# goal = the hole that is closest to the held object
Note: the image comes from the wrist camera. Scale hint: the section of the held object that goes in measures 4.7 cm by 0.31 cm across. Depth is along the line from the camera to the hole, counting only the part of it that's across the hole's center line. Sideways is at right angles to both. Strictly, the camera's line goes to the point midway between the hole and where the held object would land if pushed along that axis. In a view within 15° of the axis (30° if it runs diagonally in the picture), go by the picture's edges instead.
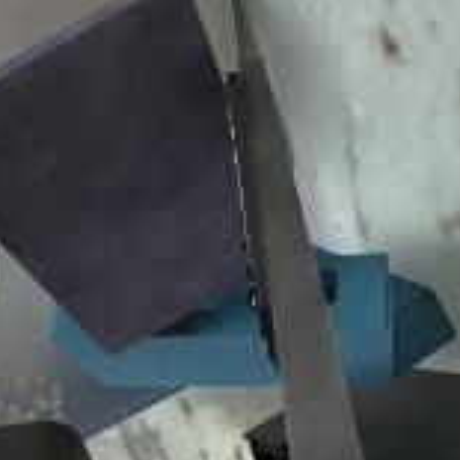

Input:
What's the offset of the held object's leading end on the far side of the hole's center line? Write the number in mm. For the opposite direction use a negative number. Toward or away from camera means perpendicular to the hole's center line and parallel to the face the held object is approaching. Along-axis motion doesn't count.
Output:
-0.2
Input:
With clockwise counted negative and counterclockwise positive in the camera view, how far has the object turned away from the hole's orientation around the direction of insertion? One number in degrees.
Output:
+30°
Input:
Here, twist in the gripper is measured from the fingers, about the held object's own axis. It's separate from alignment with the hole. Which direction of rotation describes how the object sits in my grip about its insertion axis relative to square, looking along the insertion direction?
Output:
Counterclockwise
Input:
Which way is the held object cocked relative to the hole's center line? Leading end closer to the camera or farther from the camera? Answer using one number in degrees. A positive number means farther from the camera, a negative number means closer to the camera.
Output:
-1
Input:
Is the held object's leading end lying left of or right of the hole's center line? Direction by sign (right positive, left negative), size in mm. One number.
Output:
-8.1
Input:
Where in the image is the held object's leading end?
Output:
x=195, y=306
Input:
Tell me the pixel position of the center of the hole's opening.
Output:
x=226, y=290
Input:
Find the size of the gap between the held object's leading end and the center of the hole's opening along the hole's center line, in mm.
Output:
1.6 mm
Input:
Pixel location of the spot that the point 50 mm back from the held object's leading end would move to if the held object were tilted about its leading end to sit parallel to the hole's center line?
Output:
x=142, y=221
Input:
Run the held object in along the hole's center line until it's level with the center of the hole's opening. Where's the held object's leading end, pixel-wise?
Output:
x=196, y=308
